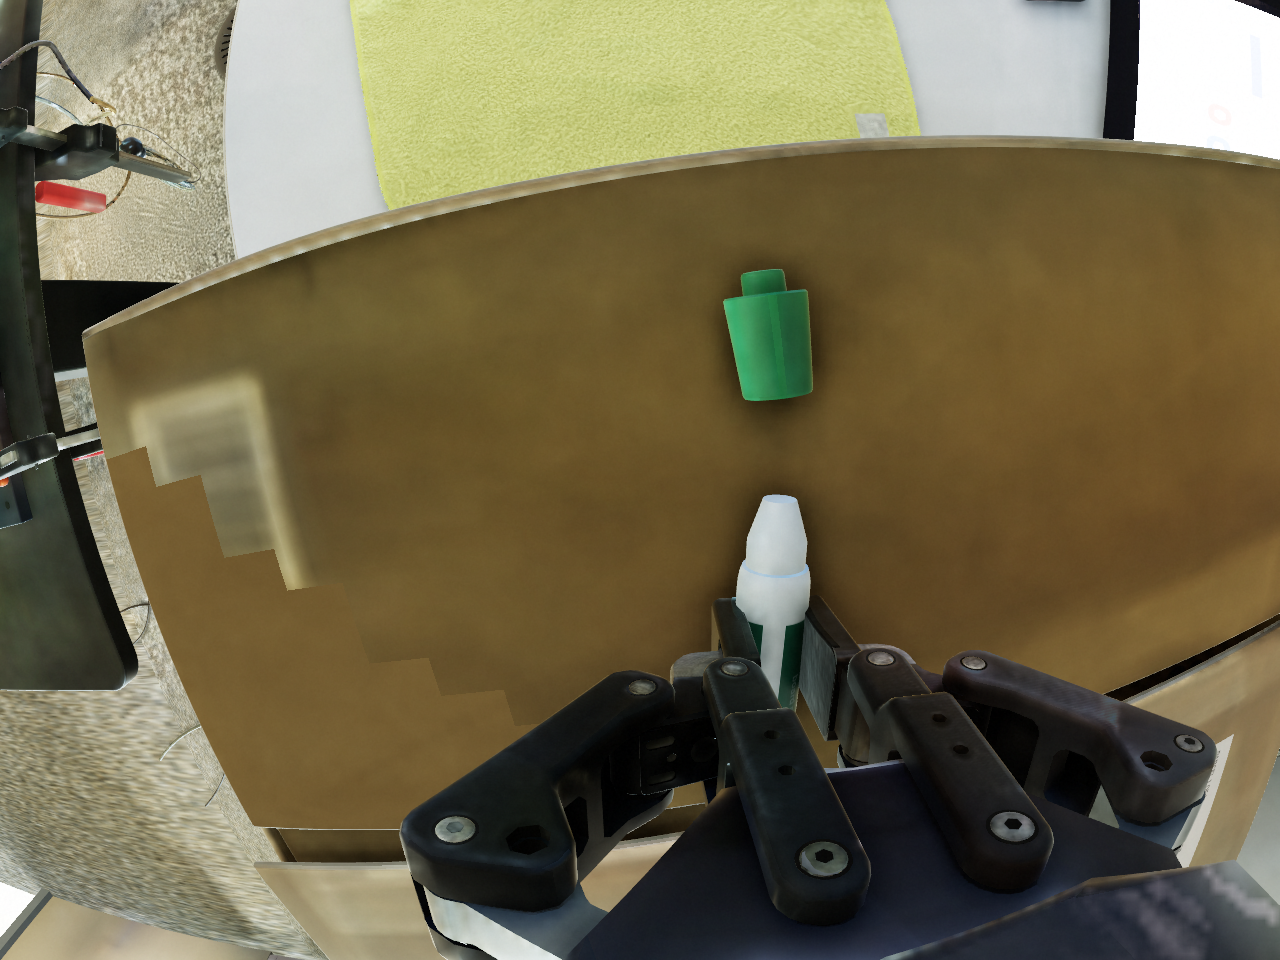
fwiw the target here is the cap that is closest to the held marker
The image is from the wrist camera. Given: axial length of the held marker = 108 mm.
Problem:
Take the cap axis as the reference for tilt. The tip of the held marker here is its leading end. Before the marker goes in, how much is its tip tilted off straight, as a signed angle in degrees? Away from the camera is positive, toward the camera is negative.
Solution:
+2°

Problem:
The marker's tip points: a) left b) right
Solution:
b

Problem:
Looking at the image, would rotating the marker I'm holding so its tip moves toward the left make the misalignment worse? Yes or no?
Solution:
No

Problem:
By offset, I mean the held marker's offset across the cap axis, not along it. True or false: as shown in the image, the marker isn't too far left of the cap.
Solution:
False

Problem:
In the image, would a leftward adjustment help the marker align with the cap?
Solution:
No

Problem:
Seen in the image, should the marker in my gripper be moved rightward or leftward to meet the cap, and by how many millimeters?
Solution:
Rightward, 2.2 mm
